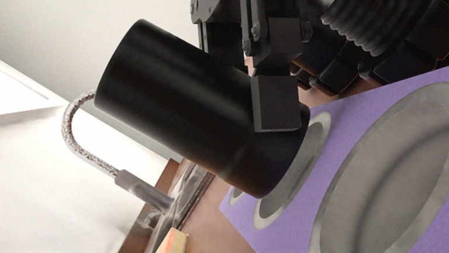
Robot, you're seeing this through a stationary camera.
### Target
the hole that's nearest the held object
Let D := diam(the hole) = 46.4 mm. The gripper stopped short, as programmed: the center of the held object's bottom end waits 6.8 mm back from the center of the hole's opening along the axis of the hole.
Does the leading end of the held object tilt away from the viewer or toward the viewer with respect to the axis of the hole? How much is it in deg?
Away, 2 degrees
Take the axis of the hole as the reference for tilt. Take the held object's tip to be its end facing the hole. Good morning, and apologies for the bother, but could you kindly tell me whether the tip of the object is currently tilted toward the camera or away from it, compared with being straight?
Away
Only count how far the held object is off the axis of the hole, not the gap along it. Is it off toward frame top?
Yes
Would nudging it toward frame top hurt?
Yes
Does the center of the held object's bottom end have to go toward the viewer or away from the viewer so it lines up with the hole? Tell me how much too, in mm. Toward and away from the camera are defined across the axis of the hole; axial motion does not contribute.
Away, 1.5 mm
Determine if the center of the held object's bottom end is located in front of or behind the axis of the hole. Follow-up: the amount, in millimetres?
In front, 1.5 mm
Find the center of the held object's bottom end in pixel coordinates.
(282, 152)
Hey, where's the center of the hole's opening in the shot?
(289, 169)
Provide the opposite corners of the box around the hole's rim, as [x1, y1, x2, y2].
[259, 122, 322, 218]
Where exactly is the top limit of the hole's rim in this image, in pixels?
(319, 121)
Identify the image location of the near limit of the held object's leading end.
(294, 159)
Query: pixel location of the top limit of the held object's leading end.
(307, 106)
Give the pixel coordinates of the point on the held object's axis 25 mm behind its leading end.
(229, 123)
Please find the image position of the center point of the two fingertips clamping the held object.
(253, 133)
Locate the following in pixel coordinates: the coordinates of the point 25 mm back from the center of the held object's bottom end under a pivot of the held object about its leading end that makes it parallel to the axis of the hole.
(230, 120)
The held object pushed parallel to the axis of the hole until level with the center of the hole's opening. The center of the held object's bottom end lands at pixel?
(295, 161)
